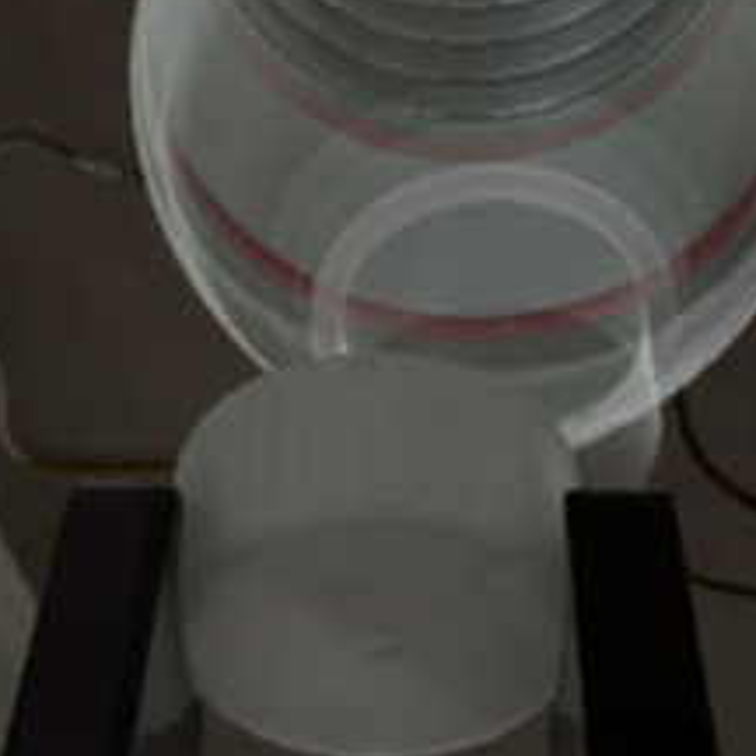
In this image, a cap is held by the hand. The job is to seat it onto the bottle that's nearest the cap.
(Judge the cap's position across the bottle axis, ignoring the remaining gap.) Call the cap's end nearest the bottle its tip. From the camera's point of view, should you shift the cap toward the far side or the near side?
The far side

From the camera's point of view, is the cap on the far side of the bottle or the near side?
The near side

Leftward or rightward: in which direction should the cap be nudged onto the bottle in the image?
Rightward

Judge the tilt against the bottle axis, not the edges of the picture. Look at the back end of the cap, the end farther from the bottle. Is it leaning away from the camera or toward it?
Away
